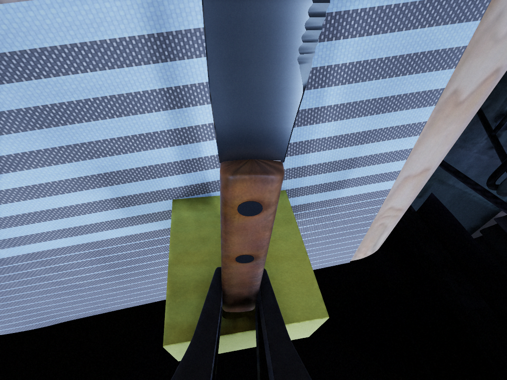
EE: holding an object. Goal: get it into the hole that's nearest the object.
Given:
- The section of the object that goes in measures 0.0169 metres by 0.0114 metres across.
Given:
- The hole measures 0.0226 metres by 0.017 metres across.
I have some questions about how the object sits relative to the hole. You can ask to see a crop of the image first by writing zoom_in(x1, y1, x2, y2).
zoom_in(190, 250, 300, 360)
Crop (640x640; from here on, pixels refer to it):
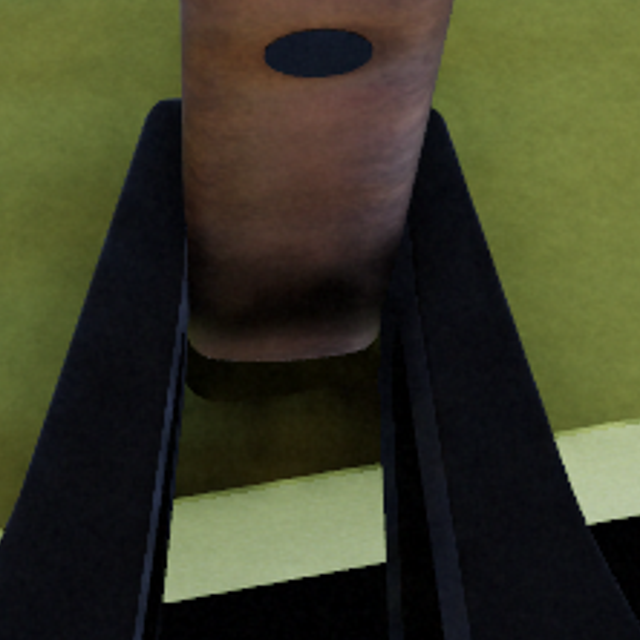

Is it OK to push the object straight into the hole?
Not yet. Twist the object 6° counterclockwise, as seen from its back end. Then guide it straight in.

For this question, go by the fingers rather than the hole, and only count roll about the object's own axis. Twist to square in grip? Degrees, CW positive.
+2°

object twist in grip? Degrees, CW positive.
-2°

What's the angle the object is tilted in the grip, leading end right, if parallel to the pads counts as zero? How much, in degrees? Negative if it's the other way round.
1
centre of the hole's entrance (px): x=297, y=291
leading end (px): x=279, y=298
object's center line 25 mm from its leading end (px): x=288, y=197
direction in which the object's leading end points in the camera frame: [-0.07, 0.65, 0.75]
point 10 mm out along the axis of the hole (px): x=301, y=253
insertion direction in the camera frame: [-0.07, 0.67, 0.74]
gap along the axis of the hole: 4 mm
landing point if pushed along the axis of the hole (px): x=278, y=312
